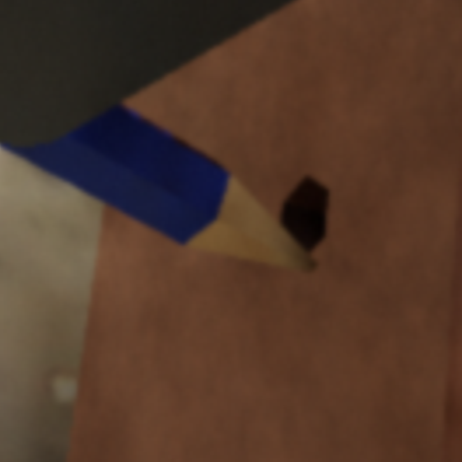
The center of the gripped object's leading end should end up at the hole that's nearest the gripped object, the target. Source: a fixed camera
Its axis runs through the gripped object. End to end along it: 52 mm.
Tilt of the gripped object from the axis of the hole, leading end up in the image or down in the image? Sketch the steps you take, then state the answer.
Leading end at (312, 266)
20 mm back along its center line: (136, 166)
If it were straight, that would be at (106, 221)
The difference has a component of 60.7 px up in the image
At about 12.45 px/mm, that's 60.7 / 12.45 = 4.9 mm
Its rear end leans asin(4.9 / 20) = 14° that way, so its leading end points down in the image
Answer: down
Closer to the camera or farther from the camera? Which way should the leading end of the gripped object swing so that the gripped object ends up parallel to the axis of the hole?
closer
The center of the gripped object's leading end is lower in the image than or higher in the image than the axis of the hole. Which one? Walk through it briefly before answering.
Leading end at (312, 266), hole at (302, 219)
Gap along the axis ≈ 2.4 mm
Pushed straight in, it lands at (335, 271)
Its miss has a component of 43.5 px down in the image
Scale that way ≈ 10.72 px/mm
Offset = 43.5 / 10.72 = 4.1 mm
Answer: lower
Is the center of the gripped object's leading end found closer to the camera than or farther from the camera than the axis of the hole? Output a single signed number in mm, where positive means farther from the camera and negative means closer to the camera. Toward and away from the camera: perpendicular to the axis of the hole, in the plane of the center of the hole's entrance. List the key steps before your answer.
Leading end at (312, 266), hole at (302, 219)
Gap along the axis ≈ 2.4 mm
Pushed straight in, it lands at (335, 271)
Its miss has a component of 43.5 px closer to the camera
Scale that way ≈ 5.98 px/mm
Offset = 43.5 / 5.98 = 7.3 mm
Answer: -7.3
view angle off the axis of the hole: 58°
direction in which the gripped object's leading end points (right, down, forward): [0.79, 0.43, 0.44]
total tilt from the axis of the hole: 15°
